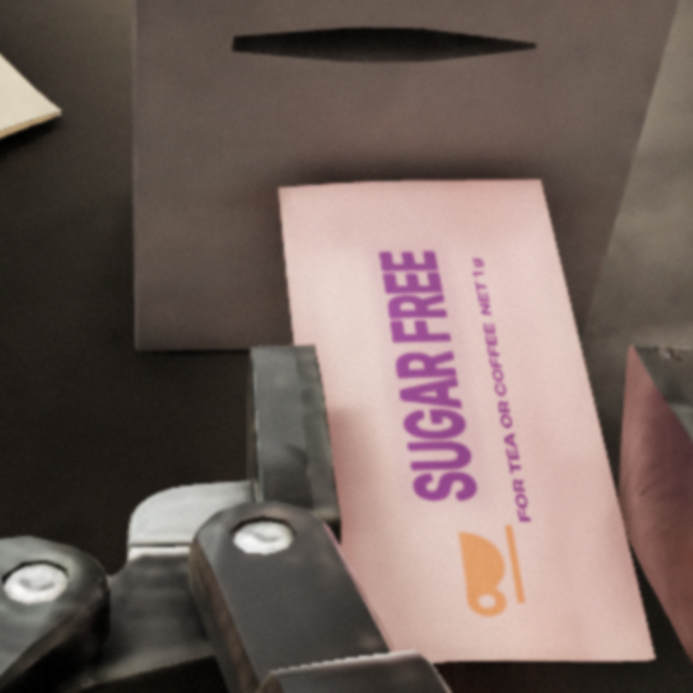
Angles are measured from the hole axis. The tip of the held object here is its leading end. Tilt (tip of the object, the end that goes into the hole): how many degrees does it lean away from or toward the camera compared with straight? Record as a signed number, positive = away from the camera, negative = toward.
-8.5°
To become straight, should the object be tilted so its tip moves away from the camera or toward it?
It should be tilted so its tip moves away from the camera.
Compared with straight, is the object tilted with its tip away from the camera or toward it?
It's tilted with its tip toward the camera.
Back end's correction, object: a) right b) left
a
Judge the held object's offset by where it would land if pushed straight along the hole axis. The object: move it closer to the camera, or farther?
Closer
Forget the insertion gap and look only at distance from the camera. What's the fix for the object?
Move it toward the camera.
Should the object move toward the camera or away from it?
toward
